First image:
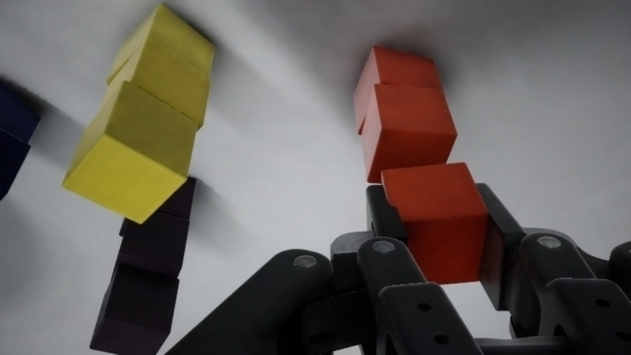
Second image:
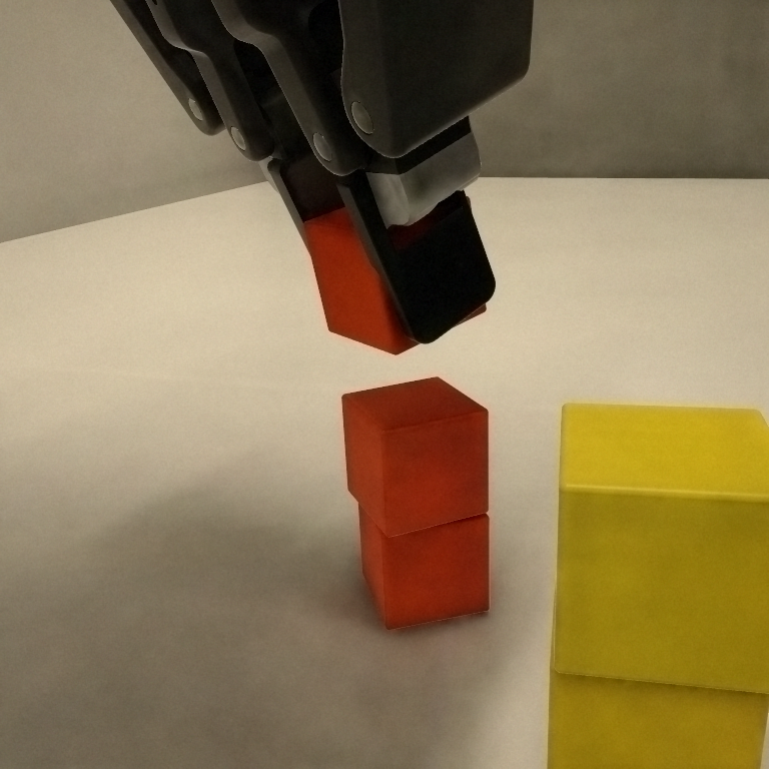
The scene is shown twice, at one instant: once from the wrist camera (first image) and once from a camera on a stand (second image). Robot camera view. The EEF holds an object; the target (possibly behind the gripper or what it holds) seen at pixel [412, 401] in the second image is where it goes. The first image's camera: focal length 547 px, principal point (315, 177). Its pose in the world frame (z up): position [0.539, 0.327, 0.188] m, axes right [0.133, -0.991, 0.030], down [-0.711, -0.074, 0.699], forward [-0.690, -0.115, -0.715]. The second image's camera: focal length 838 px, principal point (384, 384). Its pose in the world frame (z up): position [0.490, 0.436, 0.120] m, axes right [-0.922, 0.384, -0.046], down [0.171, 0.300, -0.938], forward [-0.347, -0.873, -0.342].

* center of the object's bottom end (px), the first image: (423, 198)
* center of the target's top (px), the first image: (410, 160)
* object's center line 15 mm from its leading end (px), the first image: (432, 229)
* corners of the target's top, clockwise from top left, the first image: (382, 127), (459, 134), (436, 189), (366, 184)
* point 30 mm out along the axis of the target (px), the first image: (426, 227)
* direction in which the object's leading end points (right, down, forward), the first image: [-0.02, -0.56, 0.83]
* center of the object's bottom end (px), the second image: (406, 322)
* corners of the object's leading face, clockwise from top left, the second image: (327, 332), (415, 293), (488, 311), (395, 357)
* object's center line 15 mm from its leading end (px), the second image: (393, 257)
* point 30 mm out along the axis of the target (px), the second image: (407, 270)
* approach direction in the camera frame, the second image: [0.05, 0.94, 0.34]
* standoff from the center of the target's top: 18 mm
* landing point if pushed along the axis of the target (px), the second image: (409, 399)
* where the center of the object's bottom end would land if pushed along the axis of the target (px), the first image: (413, 159)
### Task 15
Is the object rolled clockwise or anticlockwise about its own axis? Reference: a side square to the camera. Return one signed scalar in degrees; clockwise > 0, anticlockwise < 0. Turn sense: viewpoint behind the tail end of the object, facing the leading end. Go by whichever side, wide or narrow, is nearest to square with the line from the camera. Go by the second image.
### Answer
-34
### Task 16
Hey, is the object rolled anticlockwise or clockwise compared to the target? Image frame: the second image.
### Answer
anticlockwise
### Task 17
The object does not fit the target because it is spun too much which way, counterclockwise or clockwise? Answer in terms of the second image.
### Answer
counterclockwise
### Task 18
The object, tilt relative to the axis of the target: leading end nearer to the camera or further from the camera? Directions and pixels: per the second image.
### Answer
further
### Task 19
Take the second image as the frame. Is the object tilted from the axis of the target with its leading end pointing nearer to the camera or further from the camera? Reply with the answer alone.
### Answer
further
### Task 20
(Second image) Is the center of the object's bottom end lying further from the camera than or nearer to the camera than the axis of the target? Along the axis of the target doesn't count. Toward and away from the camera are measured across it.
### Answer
further
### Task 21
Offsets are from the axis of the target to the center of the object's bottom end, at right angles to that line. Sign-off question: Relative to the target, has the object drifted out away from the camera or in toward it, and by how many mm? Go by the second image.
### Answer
Out away from the camera, 1 mm
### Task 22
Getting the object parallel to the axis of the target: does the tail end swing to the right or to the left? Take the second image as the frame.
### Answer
right
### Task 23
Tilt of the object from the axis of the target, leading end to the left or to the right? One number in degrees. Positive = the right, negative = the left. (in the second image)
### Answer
8
